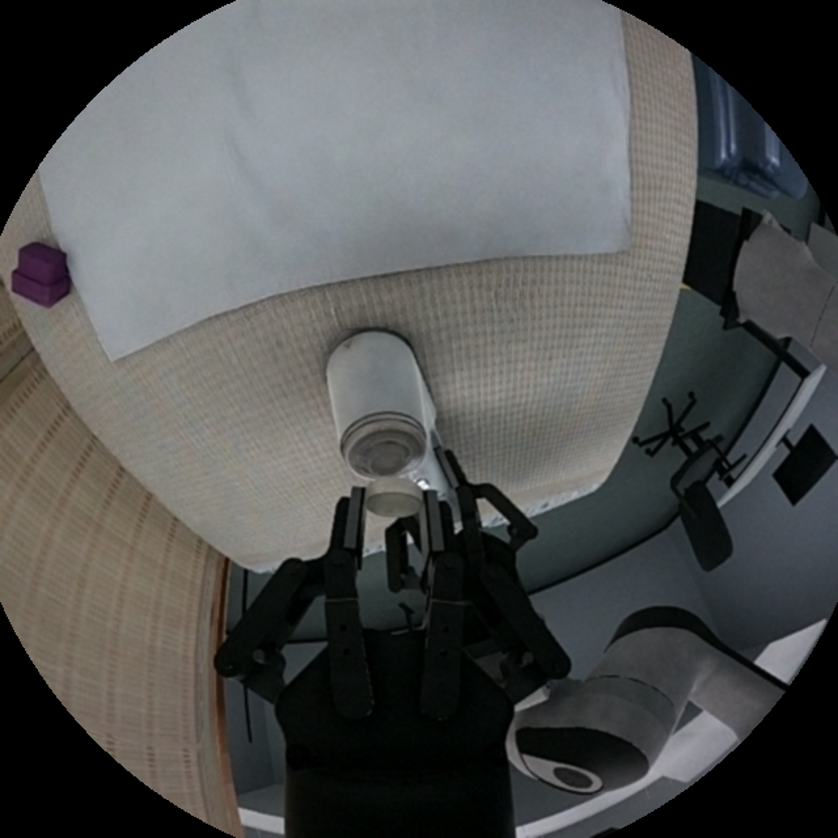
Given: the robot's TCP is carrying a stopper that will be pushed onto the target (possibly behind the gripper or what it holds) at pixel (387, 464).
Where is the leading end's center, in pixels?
(393, 492)

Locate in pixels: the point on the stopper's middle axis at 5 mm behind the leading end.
(393, 500)

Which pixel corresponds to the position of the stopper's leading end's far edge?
(396, 504)

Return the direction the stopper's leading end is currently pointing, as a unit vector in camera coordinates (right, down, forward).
[-0.03, -0.74, 0.67]

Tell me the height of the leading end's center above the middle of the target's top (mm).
29

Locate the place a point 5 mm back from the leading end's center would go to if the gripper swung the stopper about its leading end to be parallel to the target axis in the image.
(395, 499)

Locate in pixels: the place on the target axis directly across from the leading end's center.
(393, 503)

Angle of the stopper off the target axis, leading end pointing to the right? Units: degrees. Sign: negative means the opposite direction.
10

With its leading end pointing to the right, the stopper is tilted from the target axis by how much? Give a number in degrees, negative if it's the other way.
10

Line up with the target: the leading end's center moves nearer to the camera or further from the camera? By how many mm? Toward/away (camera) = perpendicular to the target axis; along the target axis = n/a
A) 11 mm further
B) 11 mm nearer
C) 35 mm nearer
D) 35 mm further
A

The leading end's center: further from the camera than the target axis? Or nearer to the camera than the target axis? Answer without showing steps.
nearer

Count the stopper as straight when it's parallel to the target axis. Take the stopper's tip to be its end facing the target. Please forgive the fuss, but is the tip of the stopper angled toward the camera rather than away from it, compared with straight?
Yes
